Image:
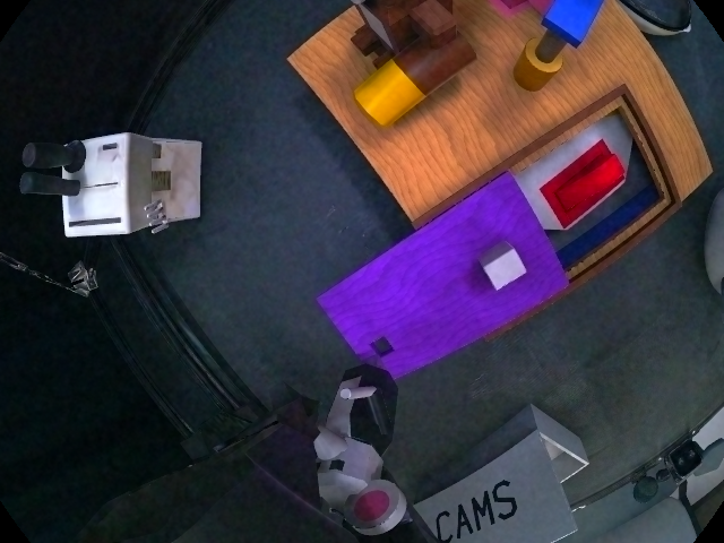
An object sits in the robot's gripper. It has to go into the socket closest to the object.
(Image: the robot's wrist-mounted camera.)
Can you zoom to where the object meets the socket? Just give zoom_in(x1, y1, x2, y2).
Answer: zoom_in(320, 280, 440, 400)
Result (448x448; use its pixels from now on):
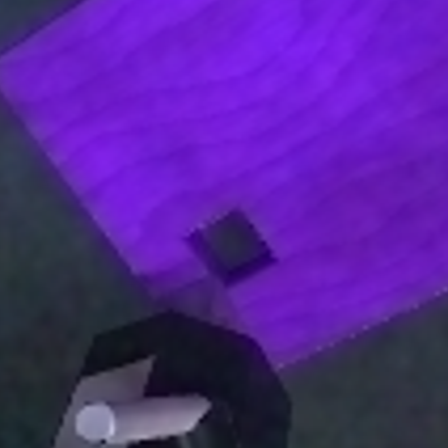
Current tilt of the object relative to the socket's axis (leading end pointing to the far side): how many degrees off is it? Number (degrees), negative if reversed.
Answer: 2
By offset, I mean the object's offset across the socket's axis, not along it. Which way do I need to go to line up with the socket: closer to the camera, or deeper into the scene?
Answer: Deeper into the scene.
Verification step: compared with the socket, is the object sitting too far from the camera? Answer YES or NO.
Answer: NO
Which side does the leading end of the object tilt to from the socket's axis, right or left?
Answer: Left
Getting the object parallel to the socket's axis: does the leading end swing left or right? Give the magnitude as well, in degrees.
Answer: Right, 6°
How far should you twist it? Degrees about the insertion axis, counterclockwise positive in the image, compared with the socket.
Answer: +8
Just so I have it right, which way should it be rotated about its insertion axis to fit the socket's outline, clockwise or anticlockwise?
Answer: Anticlockwise
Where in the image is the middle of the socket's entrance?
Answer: (229, 249)
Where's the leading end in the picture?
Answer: (205, 300)
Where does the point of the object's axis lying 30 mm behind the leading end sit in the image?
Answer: (173, 428)
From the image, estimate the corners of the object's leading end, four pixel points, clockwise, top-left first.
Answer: (168, 287), (218, 268), (243, 312), (193, 329)
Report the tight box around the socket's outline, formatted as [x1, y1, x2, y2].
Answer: [182, 207, 277, 289]
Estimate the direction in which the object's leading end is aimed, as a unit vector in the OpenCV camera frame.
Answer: [0.17, -0.26, 0.95]
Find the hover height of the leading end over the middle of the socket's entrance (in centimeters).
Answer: 2.58 cm
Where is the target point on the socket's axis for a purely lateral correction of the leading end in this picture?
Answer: (192, 333)
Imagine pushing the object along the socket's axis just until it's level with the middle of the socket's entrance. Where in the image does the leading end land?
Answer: (242, 218)
